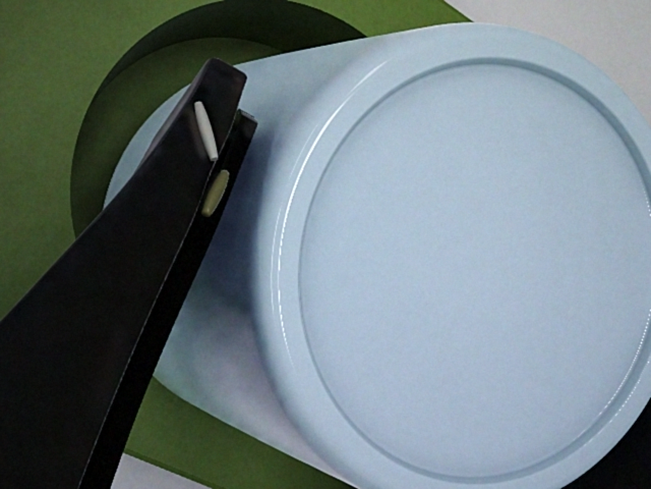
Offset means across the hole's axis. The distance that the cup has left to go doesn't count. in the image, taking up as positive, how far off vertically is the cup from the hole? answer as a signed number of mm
-10.3 mm
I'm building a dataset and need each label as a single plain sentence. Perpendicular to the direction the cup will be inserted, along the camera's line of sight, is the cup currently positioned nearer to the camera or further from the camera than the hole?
It is positioned further from the camera.
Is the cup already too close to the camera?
No
